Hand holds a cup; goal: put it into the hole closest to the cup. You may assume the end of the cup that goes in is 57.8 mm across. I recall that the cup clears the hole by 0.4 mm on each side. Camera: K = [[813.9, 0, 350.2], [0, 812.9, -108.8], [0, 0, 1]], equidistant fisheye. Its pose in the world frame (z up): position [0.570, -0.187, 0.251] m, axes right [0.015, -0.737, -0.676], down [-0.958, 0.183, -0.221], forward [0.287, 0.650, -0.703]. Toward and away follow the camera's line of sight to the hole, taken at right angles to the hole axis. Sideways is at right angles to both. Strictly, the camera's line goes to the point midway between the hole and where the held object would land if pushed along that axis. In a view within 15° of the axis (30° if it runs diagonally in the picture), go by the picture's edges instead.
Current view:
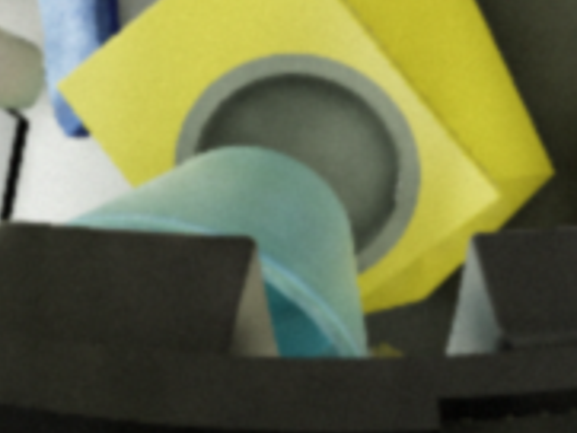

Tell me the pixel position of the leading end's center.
(251, 238)

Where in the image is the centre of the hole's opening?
(295, 175)

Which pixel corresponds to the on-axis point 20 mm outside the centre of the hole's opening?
(285, 194)

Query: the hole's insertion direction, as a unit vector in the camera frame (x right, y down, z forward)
[0.05, 0.10, 0.99]

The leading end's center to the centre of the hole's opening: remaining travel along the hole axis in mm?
Hard to tell from this far: about 0 to 16 mm. A closer look would help.

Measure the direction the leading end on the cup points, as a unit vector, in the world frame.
[0.29, 0.58, -0.77]

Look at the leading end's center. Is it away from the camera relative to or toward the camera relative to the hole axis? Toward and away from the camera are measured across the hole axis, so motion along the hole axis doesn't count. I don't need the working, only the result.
Away

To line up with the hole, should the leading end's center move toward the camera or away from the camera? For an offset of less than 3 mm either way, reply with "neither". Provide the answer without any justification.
Toward

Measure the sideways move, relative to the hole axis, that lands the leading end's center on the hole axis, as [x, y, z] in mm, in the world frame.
[15.3, -10.0, -4.4]

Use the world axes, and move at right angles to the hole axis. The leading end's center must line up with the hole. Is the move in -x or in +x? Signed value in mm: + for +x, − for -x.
15.3
